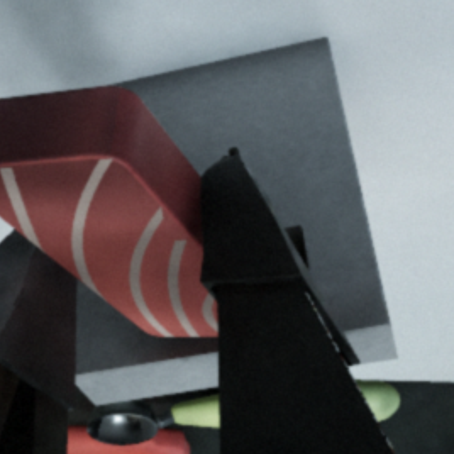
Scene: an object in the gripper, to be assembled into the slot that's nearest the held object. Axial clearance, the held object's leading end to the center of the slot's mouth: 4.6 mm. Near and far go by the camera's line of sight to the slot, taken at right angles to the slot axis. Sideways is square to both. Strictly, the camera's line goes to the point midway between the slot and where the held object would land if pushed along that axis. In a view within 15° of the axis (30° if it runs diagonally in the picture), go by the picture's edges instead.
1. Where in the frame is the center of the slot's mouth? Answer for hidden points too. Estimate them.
(238, 263)
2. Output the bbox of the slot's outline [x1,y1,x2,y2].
[171, 224, 310, 302]
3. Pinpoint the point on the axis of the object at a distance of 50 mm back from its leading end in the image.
(111, 205)
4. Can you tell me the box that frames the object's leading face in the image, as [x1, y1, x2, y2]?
[154, 282, 280, 338]
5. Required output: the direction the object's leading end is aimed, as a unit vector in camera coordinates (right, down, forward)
[0.36, 0.51, 0.78]
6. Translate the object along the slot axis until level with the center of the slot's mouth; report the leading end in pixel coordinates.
(222, 320)
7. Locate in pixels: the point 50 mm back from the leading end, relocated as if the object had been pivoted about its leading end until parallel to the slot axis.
(140, 171)
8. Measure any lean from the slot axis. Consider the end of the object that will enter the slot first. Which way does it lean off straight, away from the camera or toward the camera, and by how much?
Away from the camera, 3°
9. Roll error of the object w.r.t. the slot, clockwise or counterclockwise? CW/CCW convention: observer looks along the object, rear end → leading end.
Clockwise
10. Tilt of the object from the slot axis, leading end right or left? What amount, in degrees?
Right, 7 degrees
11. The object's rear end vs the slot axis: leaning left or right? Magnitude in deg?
Left, 7 degrees
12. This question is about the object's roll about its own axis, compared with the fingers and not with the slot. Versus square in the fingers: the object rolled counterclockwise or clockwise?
Clockwise
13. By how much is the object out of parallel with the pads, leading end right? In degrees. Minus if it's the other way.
+1
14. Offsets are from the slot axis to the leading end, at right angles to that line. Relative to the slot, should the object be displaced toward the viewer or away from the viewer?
Away from the viewer
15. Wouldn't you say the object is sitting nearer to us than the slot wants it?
Yes
